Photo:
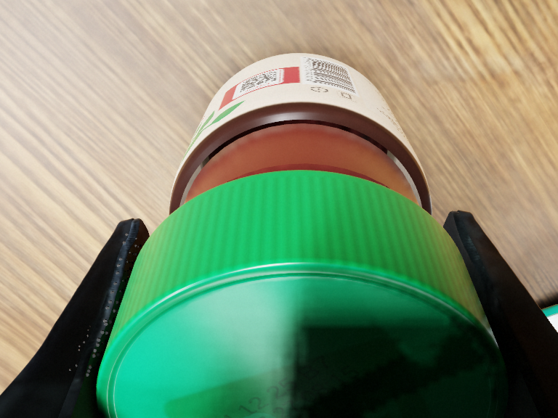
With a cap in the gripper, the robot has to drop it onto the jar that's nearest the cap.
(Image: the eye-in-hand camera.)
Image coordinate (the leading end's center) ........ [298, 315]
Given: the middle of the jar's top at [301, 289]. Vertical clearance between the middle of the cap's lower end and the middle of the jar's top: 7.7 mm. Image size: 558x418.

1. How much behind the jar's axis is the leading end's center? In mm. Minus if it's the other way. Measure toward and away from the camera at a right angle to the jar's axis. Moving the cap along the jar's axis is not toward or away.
0.7

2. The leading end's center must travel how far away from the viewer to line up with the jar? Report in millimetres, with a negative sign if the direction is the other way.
-0.7

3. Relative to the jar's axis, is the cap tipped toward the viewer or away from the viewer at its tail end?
Away

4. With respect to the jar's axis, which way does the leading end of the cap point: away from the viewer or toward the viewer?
Toward

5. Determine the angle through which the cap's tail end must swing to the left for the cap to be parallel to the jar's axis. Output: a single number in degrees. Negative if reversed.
0.3

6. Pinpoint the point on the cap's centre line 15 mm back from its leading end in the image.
[299, 375]

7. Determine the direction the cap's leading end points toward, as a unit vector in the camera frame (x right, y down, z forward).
[0.01, -0.55, 0.84]

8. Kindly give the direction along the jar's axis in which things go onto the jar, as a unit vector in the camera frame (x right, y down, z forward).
[0.02, -0.49, 0.87]

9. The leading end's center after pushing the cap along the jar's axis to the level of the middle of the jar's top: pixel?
[297, 292]
